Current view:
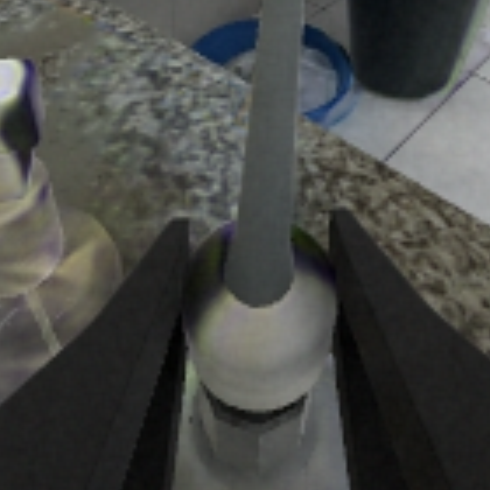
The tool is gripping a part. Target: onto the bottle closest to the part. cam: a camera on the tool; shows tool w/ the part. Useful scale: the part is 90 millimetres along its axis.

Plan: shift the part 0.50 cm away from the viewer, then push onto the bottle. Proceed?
Not yet. That move goes the wrong way. Tilt the part's rear end 10 degrees away from the viewer, pivoting on its bottom. Move the part 0.50 cm toward the viewer. Then push it straight on.
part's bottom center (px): [259, 330]
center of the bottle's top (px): [256, 371]
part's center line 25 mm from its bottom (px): [259, 266]
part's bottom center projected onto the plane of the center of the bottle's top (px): [258, 343]
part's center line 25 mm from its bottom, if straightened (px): [262, 240]
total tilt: 10 degrees
